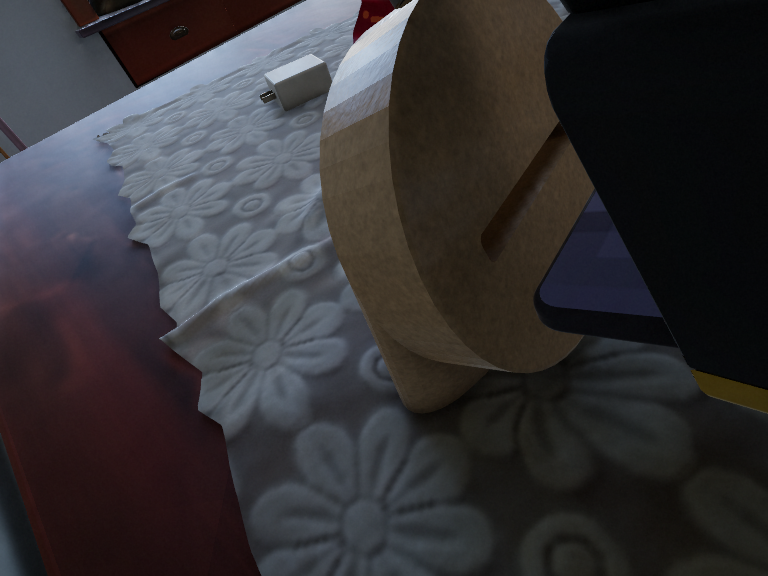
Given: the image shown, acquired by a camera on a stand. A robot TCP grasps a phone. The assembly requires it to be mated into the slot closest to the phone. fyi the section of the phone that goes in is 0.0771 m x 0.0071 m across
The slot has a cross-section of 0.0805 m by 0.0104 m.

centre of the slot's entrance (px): x=535, y=176
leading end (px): x=580, y=219
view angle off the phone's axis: 68 degrees
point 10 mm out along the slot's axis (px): x=564, y=169
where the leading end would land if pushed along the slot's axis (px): x=506, y=229
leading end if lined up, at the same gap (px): x=607, y=159
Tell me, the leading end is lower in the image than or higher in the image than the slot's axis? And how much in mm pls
lower, 15.3 mm
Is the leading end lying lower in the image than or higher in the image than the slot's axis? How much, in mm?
lower, 15.3 mm
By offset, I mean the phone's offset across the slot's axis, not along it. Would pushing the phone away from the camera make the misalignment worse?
No
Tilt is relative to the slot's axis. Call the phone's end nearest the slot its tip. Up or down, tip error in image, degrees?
Up 6°
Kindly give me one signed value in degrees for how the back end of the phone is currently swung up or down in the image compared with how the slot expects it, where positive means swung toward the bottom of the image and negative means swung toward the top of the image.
+6°
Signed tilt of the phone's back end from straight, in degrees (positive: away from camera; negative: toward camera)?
+2°
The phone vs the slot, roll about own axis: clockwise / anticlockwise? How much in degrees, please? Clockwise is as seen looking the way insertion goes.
clockwise, 1 degree
